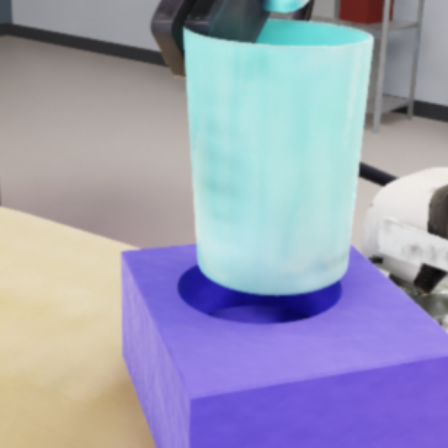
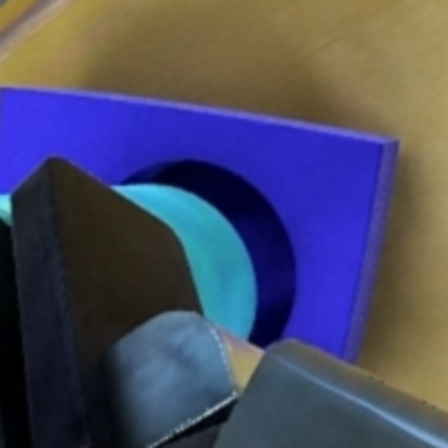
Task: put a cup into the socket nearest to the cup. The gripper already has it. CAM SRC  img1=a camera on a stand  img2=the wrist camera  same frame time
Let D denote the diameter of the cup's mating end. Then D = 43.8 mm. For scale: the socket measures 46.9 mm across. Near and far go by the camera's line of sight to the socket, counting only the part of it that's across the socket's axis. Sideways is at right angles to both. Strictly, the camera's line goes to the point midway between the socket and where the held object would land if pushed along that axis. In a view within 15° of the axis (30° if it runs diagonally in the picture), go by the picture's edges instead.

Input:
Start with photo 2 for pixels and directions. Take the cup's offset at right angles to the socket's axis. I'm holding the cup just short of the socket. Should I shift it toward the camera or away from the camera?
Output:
I should shift it toward the camera.
